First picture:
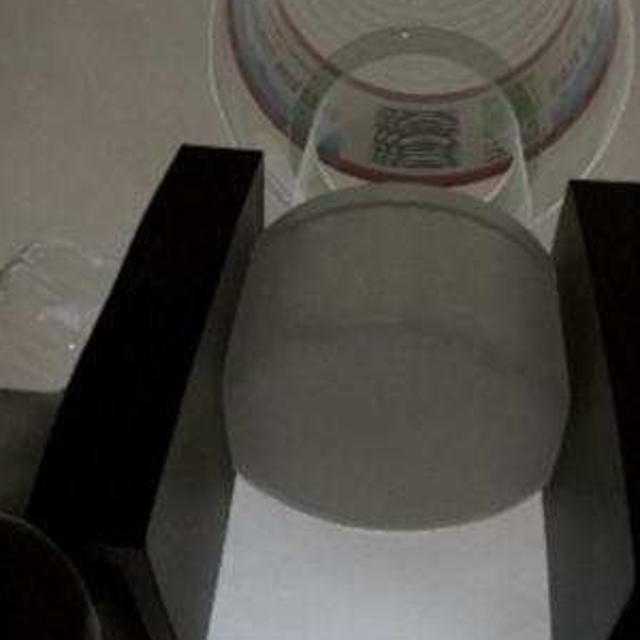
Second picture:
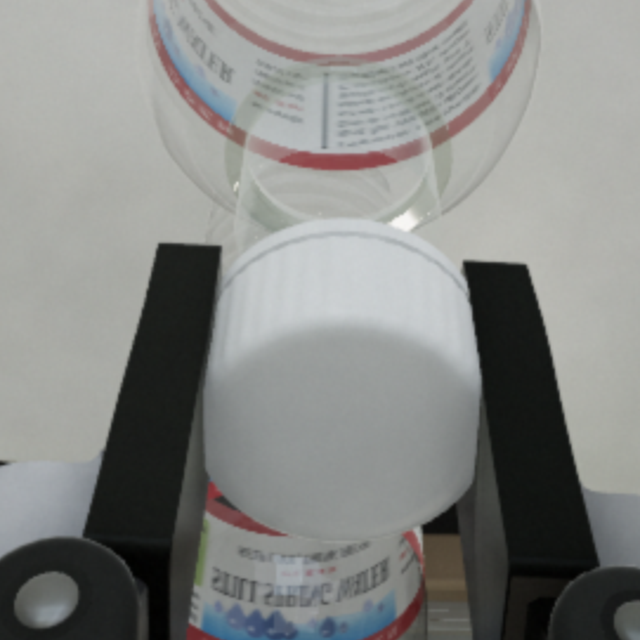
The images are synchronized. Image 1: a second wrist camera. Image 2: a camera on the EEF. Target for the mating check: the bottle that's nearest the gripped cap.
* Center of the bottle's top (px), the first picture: (414, 150)
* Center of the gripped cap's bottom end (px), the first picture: (398, 311)
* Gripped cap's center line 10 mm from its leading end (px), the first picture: (393, 398)
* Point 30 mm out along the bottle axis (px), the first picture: (405, 314)
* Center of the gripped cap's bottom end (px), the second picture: (343, 332)
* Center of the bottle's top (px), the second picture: (338, 161)
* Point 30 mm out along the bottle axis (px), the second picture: (336, 332)
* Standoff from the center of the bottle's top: 30 mm
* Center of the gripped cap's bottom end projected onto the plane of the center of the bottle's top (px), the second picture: (343, 162)
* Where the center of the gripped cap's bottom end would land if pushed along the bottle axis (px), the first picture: (409, 149)
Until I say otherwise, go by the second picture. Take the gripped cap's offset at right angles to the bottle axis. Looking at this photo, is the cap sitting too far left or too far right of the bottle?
It's sitting too far right.
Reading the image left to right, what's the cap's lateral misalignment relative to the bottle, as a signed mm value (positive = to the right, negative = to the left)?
+1 mm
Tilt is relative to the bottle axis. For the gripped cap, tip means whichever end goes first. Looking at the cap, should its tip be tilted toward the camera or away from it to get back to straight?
toward
